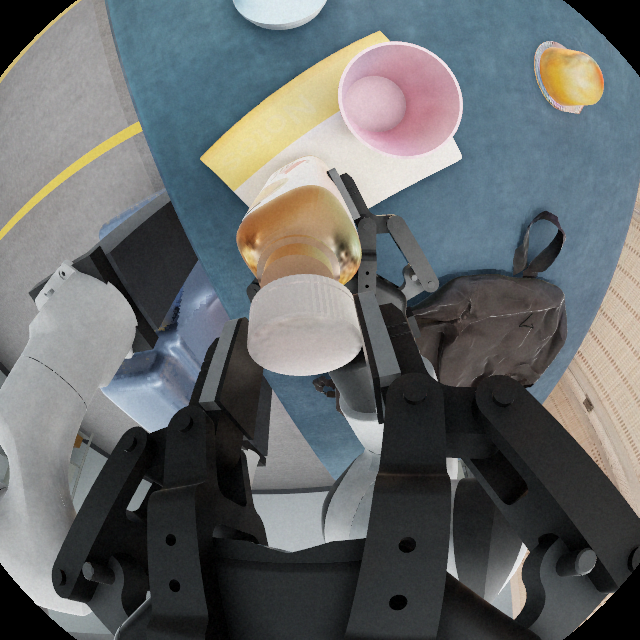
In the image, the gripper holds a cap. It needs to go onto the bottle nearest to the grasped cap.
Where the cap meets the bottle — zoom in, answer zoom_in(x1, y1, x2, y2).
zoom_in(220, 230, 380, 390)
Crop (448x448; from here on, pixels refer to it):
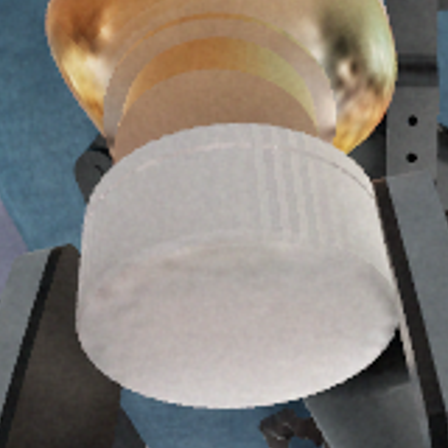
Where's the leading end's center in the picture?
(232, 229)
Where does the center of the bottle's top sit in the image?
(215, 162)
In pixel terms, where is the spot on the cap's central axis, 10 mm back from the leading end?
(236, 292)
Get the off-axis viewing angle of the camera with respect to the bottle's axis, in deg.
35°
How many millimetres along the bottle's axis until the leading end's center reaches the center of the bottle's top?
19 mm
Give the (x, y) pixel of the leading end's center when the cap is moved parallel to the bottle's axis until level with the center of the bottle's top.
(233, 150)
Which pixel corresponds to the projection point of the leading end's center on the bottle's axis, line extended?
(212, 242)
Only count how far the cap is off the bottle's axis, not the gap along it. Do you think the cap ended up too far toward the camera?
Yes
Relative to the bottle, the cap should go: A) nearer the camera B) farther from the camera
B
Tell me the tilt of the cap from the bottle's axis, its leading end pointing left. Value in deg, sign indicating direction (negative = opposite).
4
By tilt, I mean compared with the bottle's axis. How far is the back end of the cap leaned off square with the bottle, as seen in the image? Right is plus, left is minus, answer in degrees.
4°
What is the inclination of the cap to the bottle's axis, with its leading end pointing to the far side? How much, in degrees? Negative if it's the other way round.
-11
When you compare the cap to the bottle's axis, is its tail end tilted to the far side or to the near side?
far side
